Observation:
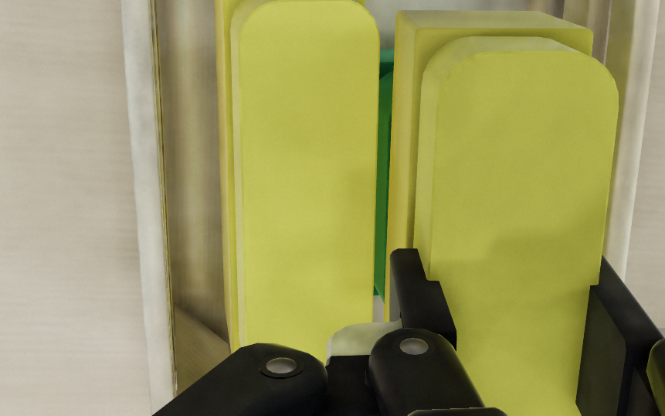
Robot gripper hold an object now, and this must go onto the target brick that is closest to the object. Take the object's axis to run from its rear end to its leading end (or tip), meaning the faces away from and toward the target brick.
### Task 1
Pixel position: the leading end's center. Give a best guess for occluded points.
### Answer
(455, 221)
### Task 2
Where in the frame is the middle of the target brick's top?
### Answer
(444, 209)
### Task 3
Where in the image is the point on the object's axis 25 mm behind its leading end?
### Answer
(474, 258)
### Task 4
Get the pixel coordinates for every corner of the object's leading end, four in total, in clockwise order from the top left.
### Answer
(395, 9), (542, 10), (507, 407), (380, 404)
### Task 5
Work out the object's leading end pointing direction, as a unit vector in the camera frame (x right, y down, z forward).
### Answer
[0.03, -0.30, 0.95]
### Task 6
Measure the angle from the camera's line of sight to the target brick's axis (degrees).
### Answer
25.7
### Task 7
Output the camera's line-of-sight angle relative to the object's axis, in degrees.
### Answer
19.7
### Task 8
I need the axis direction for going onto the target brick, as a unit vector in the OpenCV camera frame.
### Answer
[-0.12, -0.34, 0.93]
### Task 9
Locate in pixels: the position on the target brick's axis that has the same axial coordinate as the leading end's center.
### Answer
(454, 220)
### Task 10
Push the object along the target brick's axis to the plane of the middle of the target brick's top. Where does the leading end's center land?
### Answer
(445, 210)
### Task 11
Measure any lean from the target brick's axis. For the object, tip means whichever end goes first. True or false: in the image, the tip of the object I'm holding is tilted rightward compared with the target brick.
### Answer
True
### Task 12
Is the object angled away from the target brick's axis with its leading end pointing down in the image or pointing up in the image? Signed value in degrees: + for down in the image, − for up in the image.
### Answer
2.5
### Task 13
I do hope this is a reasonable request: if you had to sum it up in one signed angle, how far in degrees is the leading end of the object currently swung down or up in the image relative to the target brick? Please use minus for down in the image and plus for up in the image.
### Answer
-2.5°
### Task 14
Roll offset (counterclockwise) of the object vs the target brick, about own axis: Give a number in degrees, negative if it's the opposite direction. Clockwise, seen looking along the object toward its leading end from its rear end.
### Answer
-0.9
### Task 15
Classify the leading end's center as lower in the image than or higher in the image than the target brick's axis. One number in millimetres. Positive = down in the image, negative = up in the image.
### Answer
0.2
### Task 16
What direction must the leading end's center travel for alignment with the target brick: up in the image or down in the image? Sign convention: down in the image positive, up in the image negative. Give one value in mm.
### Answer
-0.2
